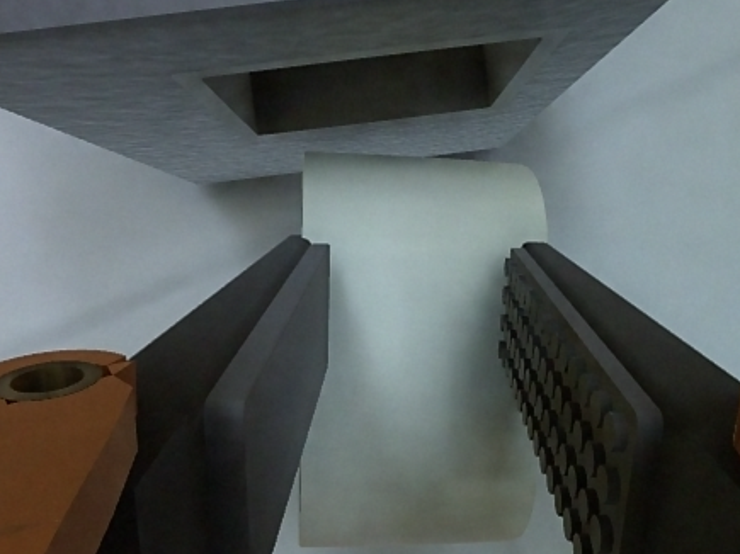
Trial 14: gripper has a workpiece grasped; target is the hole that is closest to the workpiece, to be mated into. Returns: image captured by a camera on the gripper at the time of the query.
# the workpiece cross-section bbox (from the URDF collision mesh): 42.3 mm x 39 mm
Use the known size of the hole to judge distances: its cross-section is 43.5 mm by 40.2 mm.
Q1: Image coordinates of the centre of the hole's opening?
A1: (373, 95)
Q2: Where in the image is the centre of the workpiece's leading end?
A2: (412, 158)
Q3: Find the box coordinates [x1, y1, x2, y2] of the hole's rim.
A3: [198, 36, 545, 136]
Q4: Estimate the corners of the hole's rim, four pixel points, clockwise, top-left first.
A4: (198, 77), (545, 36), (490, 107), (257, 136)
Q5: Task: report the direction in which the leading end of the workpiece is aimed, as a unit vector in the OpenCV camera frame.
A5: [0.03, -1.00, -0.09]
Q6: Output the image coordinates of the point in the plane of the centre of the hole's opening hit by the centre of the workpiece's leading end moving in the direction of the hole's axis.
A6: (408, 122)
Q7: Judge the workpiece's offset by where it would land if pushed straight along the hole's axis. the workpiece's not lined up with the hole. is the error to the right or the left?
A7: to the right
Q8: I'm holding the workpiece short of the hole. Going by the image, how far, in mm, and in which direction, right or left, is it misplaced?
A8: 5.3 mm, right
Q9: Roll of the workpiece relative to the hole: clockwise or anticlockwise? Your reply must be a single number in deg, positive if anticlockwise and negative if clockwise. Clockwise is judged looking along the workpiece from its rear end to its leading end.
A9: -7
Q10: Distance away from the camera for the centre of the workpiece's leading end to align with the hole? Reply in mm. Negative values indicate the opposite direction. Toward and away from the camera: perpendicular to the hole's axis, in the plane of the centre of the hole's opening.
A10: -24.8
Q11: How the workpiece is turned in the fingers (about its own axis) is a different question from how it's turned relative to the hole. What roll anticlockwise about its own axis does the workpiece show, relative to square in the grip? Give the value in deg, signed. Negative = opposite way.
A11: -9
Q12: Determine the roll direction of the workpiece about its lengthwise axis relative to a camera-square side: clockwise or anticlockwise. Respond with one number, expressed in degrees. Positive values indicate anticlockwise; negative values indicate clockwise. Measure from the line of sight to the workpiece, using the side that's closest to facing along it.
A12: -10
